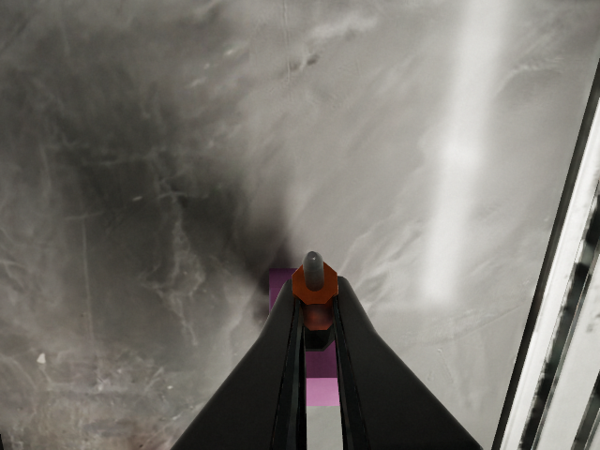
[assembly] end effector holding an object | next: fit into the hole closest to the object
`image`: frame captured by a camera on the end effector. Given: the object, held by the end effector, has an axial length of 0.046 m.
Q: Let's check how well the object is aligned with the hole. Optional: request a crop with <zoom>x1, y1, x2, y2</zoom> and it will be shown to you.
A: <zoom>210, 230, 430, 450</zoom>
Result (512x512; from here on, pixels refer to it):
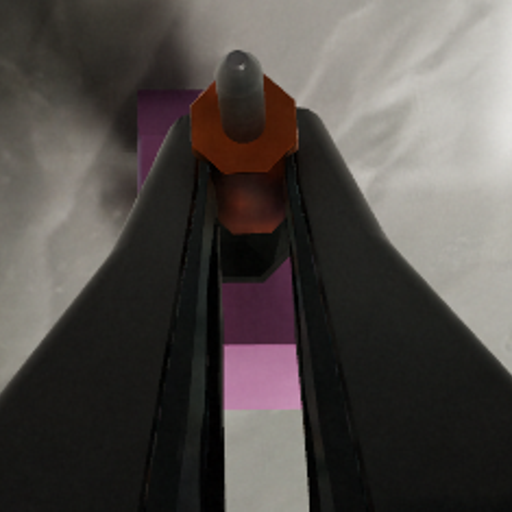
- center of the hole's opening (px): [238, 229]
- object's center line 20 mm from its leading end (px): [245, 140]
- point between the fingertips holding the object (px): [247, 163]
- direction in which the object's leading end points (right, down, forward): [0.06, 0.41, 0.91]
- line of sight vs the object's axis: 16°
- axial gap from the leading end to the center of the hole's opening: 20.2 mm
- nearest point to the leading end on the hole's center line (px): [248, 171]
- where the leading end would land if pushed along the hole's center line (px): [240, 246]
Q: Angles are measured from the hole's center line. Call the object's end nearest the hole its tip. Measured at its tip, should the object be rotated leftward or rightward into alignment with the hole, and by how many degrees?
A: Leftward, 5°
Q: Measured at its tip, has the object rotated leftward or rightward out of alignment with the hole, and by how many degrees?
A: Rightward, 5°
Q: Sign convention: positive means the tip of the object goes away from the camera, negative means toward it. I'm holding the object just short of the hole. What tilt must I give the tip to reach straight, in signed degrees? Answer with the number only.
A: -8
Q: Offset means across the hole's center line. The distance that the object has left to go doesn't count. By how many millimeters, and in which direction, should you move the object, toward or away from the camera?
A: 2.4 mm away from the camera
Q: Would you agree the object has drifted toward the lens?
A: Yes
